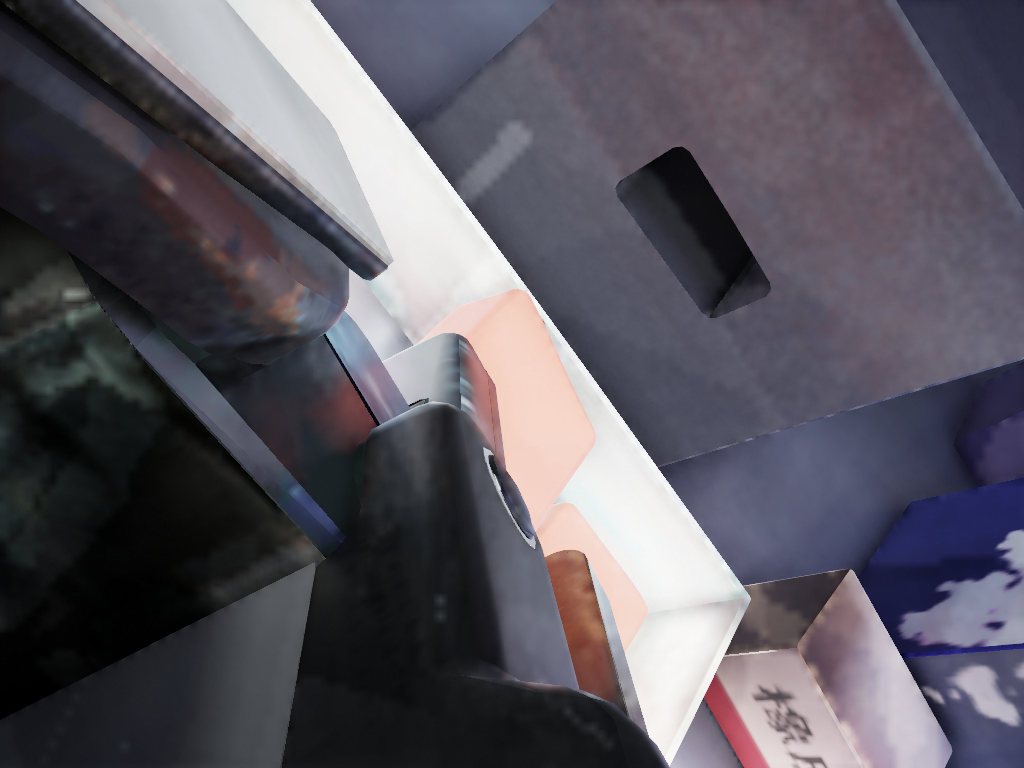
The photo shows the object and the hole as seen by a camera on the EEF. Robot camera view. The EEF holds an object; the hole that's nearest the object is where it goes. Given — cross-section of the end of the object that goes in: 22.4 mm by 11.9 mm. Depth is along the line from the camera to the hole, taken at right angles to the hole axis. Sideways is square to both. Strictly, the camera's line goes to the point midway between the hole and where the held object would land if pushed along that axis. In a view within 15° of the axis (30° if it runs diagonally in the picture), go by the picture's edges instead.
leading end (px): (533, 370)
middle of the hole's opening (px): (695, 236)
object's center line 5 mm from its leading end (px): (514, 393)
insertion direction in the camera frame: [0.51, -0.58, 0.64]
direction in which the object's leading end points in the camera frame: [0.46, -0.55, 0.70]
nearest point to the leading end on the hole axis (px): (592, 365)
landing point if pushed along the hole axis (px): (640, 246)
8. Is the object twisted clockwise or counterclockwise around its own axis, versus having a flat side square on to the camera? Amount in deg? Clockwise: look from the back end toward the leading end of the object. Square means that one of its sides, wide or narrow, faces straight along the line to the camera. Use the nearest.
clockwise, 28°
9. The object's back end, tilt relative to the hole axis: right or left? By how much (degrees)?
right, 1°
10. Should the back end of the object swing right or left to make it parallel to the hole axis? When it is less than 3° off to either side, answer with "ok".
ok
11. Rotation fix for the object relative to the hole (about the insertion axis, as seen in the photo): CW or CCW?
CCW
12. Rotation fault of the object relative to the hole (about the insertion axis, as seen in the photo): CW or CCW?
CW
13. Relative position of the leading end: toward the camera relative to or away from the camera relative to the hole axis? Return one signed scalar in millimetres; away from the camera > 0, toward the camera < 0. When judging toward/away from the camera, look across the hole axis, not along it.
7
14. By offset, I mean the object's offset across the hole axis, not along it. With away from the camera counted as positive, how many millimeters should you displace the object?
-7 mm
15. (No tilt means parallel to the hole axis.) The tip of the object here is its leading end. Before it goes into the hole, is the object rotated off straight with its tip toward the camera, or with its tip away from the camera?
It's rotated with its tip away from the camera.
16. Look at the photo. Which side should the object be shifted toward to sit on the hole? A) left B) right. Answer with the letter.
B
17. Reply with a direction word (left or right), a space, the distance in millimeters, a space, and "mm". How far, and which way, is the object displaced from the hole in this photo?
left 5 mm
